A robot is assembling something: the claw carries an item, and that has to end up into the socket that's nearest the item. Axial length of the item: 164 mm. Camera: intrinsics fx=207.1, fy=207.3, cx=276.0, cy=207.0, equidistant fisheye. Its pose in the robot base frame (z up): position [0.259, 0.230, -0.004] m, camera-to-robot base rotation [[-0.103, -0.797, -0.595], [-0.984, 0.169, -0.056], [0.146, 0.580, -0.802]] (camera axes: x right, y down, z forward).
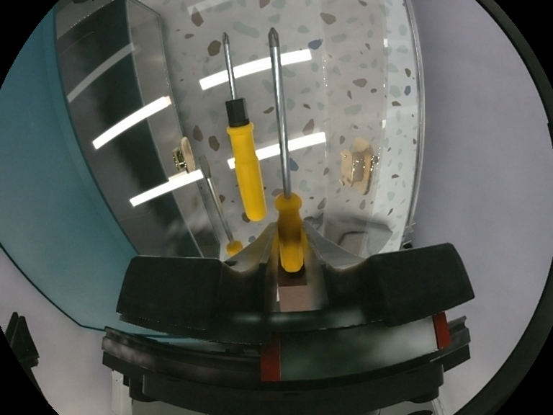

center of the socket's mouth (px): x=294, y=270
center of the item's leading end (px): x=292, y=264
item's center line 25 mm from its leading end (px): x=291, y=244
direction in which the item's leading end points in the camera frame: [0.09, 0.80, 0.60]
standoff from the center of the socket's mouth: 4.9 mm
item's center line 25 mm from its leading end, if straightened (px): x=291, y=244
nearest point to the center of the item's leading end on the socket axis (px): x=294, y=266
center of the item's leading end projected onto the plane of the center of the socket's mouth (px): x=292, y=268
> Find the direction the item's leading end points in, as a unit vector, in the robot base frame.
[-1.00, 0.01, 0.00]
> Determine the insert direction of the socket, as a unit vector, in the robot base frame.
[-1.00, 0.03, 0.00]
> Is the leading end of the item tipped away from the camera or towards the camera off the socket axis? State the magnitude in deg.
0 degrees
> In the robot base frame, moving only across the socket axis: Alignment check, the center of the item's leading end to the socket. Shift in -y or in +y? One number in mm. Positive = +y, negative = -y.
-1.4
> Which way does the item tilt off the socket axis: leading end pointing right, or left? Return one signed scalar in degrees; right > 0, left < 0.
1
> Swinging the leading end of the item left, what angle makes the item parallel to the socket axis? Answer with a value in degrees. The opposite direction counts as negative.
1
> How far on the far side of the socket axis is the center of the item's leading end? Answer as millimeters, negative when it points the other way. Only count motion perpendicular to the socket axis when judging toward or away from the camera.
2.0
